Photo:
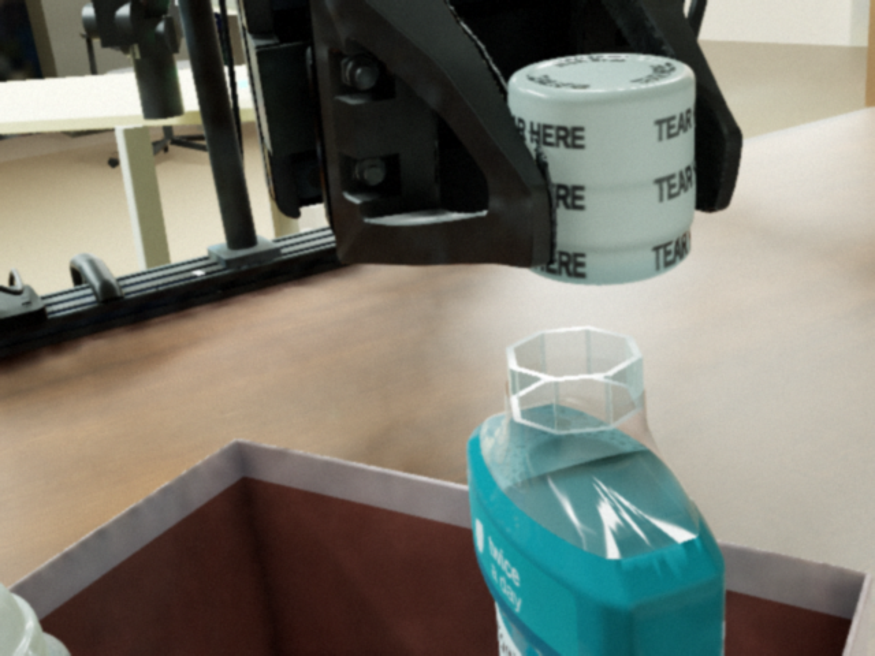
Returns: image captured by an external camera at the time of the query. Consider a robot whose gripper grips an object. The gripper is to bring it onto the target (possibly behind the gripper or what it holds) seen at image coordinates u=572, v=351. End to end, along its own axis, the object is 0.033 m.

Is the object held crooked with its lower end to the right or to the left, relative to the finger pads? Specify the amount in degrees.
0°

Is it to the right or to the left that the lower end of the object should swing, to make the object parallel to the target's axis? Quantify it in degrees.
Right, 2°

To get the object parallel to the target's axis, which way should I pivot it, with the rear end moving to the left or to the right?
Left

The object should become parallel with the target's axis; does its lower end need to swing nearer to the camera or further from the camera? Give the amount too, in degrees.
Nearer, 5°

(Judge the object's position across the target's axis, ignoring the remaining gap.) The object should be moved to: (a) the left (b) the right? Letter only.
a

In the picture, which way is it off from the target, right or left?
right
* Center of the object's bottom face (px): [600, 252]
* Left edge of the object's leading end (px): [512, 254]
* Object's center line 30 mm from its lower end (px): [600, 86]
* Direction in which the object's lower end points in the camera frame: [0.07, 0.89, 0.44]
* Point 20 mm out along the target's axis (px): [567, 251]
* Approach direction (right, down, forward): [0.09, 0.93, 0.36]
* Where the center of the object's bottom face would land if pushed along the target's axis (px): [604, 354]
